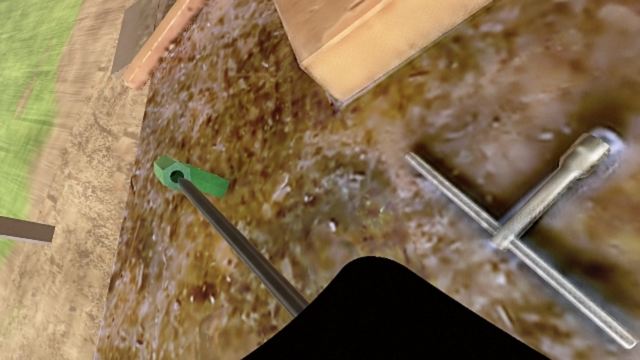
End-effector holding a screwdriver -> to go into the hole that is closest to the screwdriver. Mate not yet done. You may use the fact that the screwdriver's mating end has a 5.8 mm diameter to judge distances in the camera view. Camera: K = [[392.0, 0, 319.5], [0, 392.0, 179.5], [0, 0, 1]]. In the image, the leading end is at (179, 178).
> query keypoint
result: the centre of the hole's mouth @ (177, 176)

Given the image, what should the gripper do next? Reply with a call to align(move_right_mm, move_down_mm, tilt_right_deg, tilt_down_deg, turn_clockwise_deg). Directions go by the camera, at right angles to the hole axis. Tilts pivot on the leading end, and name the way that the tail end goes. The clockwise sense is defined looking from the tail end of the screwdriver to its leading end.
align(0.0, -0.1, -7, -12, 0)
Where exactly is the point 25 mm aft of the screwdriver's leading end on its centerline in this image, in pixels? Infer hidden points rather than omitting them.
(197, 197)
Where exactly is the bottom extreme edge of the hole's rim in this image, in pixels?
(177, 183)
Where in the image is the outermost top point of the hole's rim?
(176, 170)
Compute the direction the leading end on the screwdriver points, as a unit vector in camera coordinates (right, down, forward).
[-0.57, -0.32, 0.76]
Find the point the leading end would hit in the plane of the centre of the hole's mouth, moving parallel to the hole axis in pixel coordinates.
(177, 176)
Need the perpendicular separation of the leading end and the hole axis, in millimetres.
0
